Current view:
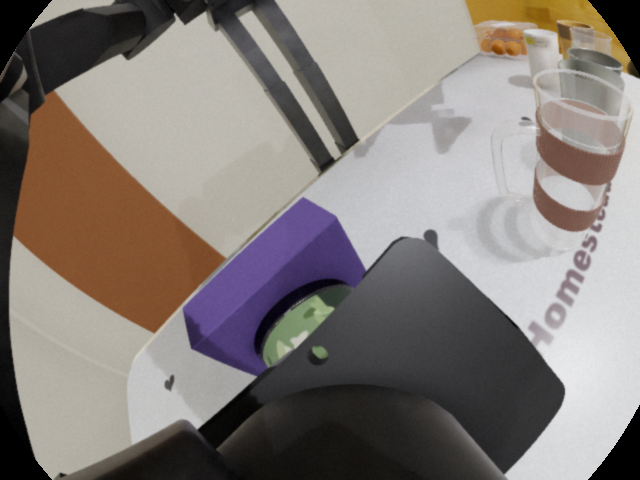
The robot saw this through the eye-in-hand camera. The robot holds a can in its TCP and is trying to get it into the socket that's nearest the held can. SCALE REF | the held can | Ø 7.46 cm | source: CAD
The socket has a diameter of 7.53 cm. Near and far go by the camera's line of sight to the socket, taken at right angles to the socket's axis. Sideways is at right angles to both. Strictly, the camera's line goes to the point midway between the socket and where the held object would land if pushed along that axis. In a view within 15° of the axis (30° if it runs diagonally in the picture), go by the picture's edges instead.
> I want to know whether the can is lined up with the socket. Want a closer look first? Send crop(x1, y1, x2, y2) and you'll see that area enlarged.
crop(170, 240, 380, 450)
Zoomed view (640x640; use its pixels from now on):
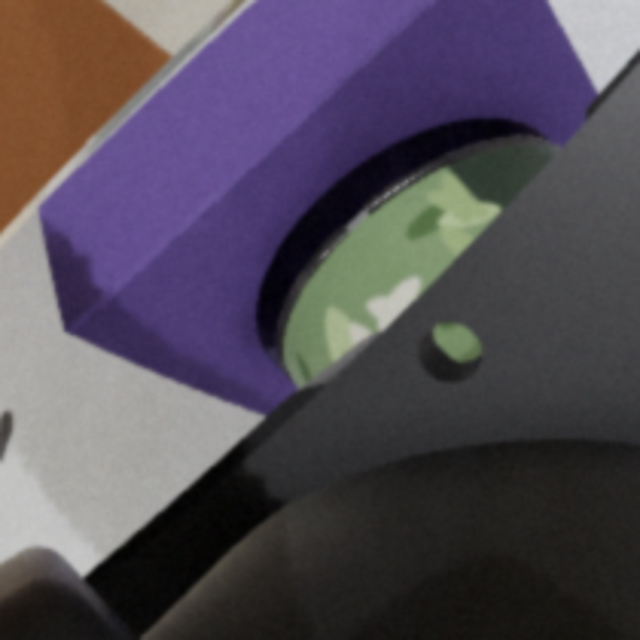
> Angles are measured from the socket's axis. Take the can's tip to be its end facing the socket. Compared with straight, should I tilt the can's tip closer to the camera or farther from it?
Farther from the camera.
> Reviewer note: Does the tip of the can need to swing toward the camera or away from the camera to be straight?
The tip needs to swing 4.0° away from the camera.
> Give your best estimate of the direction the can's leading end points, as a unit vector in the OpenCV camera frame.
[-0.56, -0.46, 0.69]
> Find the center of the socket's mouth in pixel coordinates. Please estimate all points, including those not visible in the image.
[423, 267]
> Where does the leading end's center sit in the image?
[438, 278]
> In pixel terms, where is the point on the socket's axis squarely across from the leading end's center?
[433, 280]
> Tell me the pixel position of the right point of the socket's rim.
[560, 158]
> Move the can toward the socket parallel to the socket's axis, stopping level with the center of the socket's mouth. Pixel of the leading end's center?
[427, 265]
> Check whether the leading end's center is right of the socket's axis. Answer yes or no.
yes
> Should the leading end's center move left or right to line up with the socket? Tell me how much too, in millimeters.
1.0 mm left
